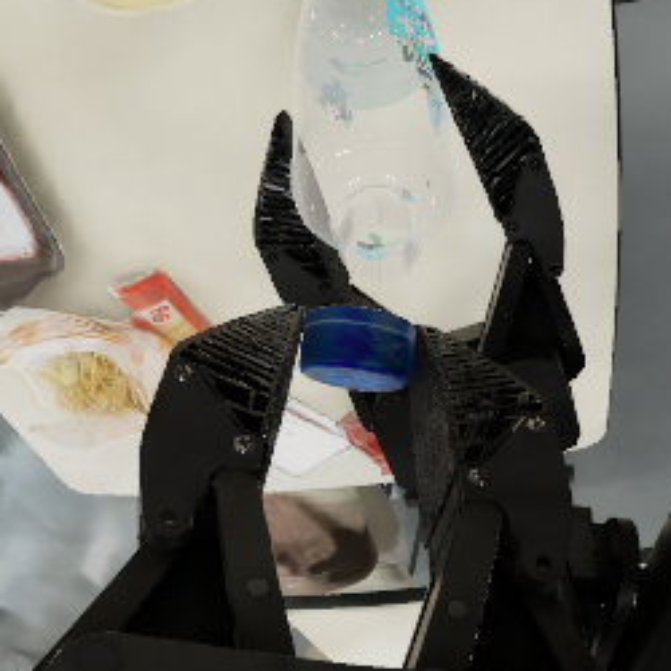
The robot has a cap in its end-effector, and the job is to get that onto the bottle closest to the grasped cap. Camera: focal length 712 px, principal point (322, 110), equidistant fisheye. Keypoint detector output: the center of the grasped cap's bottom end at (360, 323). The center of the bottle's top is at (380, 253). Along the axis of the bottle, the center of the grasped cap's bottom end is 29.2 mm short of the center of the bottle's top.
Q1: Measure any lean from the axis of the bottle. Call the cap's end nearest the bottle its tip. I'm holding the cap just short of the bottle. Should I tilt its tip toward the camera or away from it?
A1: Away from the camera.

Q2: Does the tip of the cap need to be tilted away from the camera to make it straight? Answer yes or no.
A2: yes

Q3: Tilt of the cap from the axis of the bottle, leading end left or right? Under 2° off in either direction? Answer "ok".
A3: Right

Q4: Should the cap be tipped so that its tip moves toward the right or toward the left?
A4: Its tip should move toward the left.

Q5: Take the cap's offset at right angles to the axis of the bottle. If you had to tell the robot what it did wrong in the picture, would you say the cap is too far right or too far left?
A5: I'd say it's too far left.
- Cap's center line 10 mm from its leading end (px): (355, 357)
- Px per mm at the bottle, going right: 3.2
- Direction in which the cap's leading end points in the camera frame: [0.16, -0.82, 0.55]
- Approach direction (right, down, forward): [0.02, -0.52, 0.86]
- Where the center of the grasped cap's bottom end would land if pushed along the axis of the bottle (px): (358, 253)
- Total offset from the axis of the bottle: 0.0067 m
